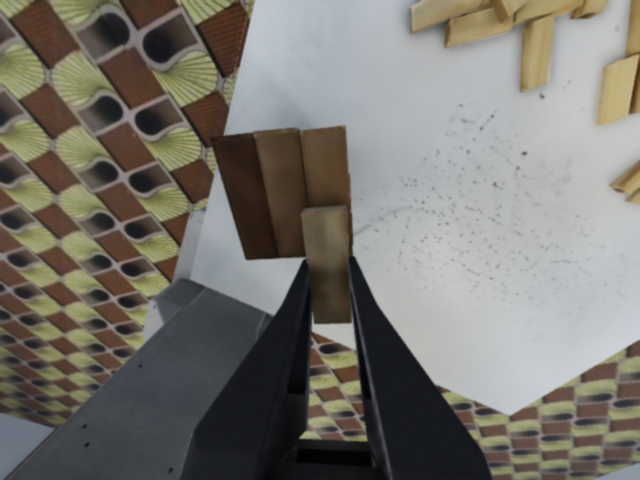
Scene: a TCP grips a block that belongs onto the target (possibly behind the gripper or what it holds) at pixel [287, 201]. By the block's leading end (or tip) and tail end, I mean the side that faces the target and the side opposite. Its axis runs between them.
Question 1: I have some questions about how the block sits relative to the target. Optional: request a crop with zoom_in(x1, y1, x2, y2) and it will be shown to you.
zoom_in(130, 60, 490, 420)
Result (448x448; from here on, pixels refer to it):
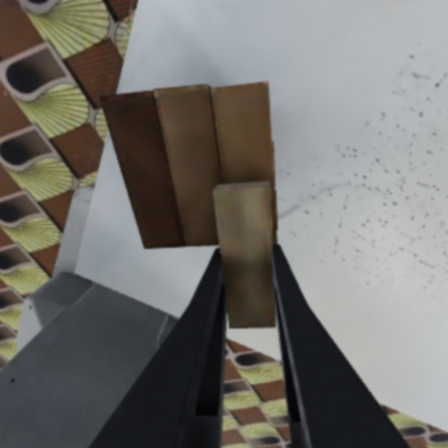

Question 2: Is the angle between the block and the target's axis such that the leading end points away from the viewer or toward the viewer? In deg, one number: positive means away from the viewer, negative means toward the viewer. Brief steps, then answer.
Leading end at [248, 252]
10 mm back along its center line: [247, 262]
If it were straight, that would be at [248, 264]
The difference has a component of 1.3 px toward the viewer
At about 1.98 px/mm, that's 1.3 / 1.98 = 0.7 mm
Its tail end leans asin(0.7 / 10) = 4° that way, so its leading end points away from the viewer
Answer: 4

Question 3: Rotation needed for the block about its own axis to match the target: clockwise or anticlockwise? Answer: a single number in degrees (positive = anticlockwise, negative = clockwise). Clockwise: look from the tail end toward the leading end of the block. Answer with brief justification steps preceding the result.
Across its leading end, its midline runs from [225, 253] to [272, 251]
Matched to the target, that would run from [225, 254] to [272, 251]
So it's rolled about 1° clockwise
Answer: 1

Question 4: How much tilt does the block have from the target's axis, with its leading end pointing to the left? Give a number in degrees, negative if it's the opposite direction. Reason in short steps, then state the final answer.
Leading end at [248, 252]
10 mm back along its center line: [247, 262]
If it were straight, that would be at [248, 264]
The difference has a component of 0.6 px to the left
At about 2.27 px/mm, that's 0.6 / 2.27 = 0.3 mm
Its tail end leans asin(0.3 / 10) = 2° that way, so its leading end points to the right
Answer: -2

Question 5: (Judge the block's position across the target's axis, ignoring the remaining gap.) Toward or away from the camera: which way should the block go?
Toward the camera

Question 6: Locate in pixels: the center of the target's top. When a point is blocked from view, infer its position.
[195, 176]

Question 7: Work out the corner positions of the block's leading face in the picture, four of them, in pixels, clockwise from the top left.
[217, 184], [269, 180], [274, 310], [231, 311]

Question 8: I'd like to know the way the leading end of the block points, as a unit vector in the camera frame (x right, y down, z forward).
[0.07, -0.33, 0.94]

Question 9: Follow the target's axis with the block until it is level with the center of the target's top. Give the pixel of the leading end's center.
[248, 247]
